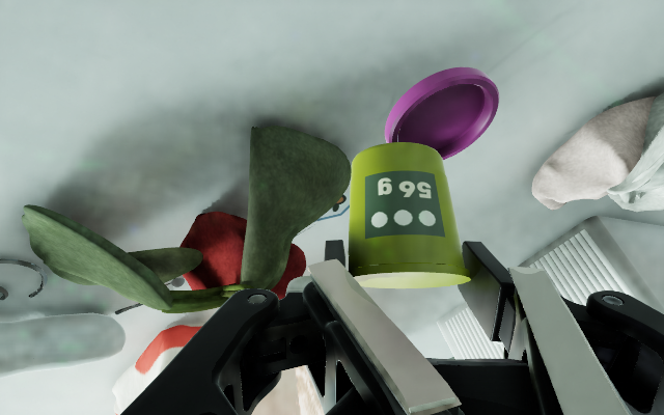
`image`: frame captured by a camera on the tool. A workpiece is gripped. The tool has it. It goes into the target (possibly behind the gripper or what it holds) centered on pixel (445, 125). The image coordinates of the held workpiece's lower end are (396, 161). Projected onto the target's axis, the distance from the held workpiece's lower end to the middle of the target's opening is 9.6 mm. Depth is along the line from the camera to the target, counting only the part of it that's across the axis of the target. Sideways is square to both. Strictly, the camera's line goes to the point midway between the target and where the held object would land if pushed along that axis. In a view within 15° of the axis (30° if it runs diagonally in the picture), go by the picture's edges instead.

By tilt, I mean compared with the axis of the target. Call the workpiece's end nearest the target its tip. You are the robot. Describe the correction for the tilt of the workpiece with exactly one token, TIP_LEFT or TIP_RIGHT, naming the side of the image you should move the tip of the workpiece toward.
TIP_LEFT

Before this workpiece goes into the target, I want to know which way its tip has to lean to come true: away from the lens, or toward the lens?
Away from the lens

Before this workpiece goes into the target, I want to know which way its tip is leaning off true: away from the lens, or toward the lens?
Toward the lens

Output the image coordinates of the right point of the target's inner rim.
(491, 98)

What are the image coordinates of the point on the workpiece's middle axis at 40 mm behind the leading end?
(400, 257)

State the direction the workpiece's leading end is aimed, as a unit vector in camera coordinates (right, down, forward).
[0.01, -0.95, 0.30]

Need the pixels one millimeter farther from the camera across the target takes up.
1.4

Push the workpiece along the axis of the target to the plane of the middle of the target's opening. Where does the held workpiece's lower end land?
(388, 144)

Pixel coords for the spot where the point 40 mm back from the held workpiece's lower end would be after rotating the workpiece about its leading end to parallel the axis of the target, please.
(436, 242)
